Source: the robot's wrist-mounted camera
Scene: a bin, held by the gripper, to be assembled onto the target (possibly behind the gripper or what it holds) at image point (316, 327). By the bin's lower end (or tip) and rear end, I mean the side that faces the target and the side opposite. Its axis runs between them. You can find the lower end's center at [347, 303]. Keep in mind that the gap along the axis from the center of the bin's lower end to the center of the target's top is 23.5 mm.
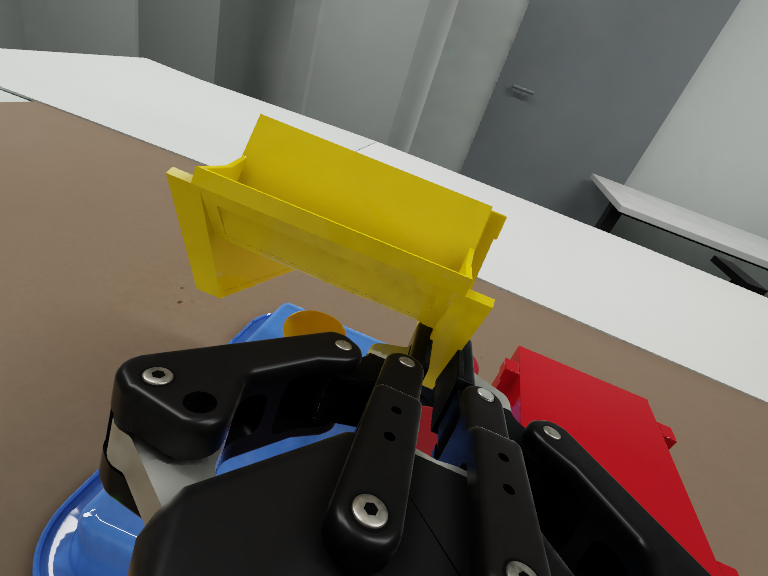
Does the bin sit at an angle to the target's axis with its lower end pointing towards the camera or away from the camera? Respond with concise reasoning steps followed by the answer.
If it were straight, the bin would be seen about 56° from end-on
It's seen about 74° from end-on
Its rear end leans 74 - 56 = 18° away from the camera, so its lower end points towards the camera
=> towards
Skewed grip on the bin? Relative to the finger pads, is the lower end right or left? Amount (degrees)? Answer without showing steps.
0 degrees
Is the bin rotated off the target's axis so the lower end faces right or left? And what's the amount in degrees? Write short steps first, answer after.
Lower end at [347, 303]
50 mm back along its center line: [378, 224]
If it were straight, that would be at [371, 229]
The difference has a component of 6.4 px right
At about 1.83 px/mm, that's 6.4 / 1.83 = 3.5 mm
Its rear end leans asin(3.5 / 50) = 4° that way, so its lower end points left
=> 4 degrees left
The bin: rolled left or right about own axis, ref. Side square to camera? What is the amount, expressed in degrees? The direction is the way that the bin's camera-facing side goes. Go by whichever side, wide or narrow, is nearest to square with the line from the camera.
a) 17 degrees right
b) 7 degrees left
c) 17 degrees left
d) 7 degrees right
b
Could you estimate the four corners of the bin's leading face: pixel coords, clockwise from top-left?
[194, 289], [302, 256], [434, 312], [432, 390]
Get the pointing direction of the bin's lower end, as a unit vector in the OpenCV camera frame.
[-0.37, 0.91, 0.21]
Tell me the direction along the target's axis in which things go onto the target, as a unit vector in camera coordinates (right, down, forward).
[-0.30, 0.81, 0.50]
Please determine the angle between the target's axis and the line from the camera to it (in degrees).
52
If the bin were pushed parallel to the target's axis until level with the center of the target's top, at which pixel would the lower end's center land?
[338, 333]
